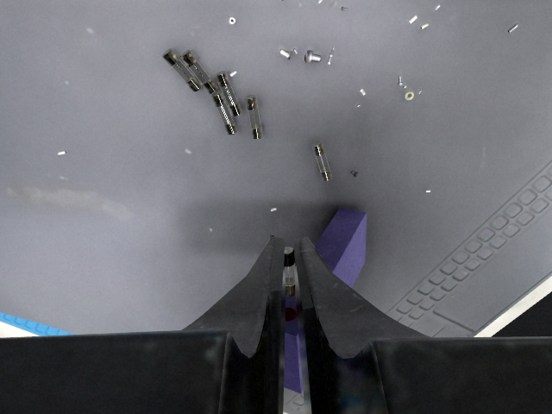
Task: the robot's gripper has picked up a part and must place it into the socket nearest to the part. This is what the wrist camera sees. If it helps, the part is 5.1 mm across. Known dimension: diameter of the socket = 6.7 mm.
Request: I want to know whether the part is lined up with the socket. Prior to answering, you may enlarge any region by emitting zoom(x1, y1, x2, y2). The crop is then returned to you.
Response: zoom(240, 230, 340, 330)
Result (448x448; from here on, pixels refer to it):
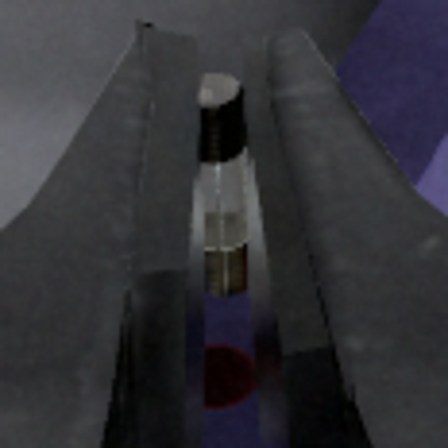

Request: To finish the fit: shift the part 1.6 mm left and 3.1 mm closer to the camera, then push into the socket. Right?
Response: Yes. It's already straight, so go ahead.

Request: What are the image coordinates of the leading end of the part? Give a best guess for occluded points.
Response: (225, 278)

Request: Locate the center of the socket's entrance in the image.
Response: (214, 376)

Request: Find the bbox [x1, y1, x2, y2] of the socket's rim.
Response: [174, 347, 254, 406]

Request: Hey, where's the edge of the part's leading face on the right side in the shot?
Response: (255, 276)

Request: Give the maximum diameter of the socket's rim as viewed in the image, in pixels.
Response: 80 px

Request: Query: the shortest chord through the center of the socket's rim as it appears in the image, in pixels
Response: 58 px

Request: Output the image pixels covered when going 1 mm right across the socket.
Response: 12.0

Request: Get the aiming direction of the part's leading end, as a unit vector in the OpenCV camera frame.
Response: [0.08, 0.85, 0.51]

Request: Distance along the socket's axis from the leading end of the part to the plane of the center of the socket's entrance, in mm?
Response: 7.9 mm
